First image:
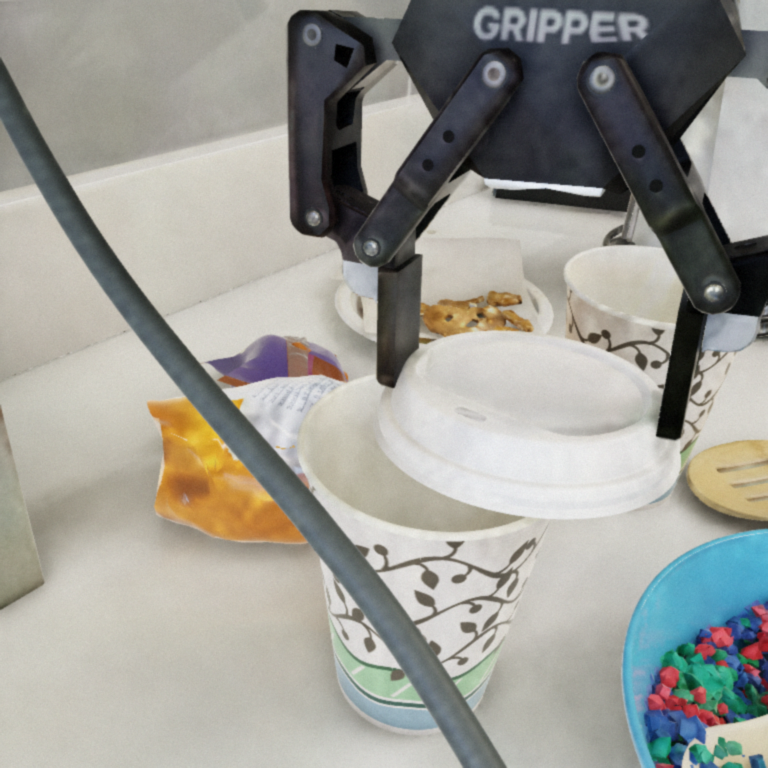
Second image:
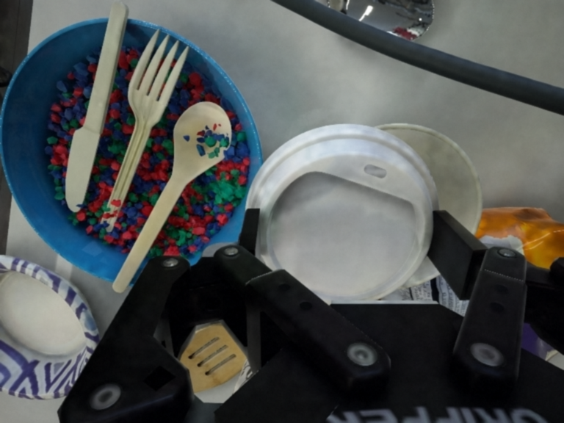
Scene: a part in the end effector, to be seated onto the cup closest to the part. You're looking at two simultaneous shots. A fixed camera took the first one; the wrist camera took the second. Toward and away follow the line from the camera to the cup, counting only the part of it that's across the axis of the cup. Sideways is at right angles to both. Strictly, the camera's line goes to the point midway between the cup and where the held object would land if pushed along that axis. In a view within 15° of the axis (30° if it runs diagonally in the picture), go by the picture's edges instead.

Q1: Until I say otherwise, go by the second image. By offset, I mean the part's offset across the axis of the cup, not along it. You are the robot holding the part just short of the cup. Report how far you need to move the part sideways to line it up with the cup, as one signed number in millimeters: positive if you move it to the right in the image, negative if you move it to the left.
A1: +24.0 mm

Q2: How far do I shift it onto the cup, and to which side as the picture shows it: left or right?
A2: 24.0 mm to the right

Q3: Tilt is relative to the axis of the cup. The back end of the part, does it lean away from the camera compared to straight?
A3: Yes

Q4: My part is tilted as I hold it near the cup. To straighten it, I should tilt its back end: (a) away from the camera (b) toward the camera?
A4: b
